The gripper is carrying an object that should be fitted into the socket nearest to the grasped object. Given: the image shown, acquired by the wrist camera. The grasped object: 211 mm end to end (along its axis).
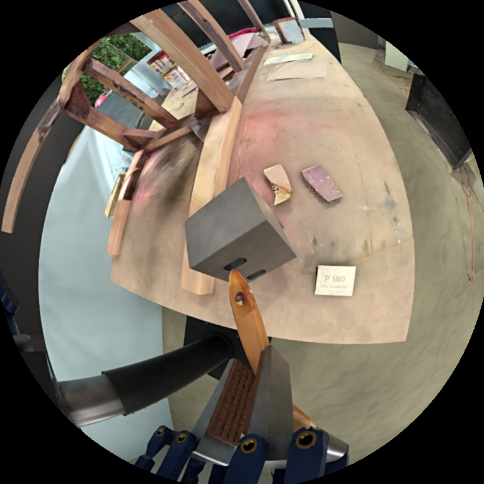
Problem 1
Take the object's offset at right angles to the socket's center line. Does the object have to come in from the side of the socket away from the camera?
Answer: No
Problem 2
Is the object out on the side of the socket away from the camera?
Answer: No
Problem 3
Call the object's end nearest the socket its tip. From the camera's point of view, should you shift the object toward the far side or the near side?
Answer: The far side
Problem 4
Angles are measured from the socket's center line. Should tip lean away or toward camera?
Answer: toward
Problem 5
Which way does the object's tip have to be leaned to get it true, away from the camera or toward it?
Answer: Toward
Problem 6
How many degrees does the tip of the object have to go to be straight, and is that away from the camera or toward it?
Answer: 13°, toward the camera
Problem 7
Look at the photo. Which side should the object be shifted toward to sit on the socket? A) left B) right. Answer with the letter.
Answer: B
